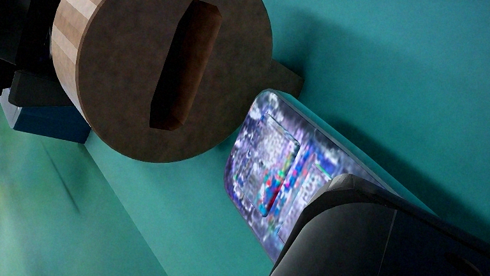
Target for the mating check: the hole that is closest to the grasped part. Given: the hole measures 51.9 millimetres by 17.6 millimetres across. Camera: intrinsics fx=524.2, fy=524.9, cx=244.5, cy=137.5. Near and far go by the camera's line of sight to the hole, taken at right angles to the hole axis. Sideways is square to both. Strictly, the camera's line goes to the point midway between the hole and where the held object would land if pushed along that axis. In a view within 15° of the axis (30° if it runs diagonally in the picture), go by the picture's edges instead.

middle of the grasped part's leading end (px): [247, 133]
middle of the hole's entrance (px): [184, 68]
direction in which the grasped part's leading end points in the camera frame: [-0.41, -0.46, 0.79]
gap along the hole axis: 15 mm
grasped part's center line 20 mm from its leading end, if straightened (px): [275, 156]
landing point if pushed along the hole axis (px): [228, 118]
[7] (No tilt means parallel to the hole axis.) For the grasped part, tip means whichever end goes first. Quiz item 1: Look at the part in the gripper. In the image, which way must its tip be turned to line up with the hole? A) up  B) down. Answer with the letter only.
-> B
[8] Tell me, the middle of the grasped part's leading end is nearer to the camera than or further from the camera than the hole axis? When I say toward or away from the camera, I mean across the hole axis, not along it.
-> further
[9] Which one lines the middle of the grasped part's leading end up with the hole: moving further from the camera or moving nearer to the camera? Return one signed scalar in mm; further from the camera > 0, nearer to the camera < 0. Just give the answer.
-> -32
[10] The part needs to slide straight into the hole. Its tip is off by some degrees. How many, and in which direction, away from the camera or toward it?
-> 5 degrees, away from the camera.
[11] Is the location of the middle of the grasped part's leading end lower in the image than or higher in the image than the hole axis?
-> lower
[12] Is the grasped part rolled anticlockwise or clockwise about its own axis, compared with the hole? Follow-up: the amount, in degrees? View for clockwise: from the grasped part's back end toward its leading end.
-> 0 degrees
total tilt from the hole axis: 7 degrees
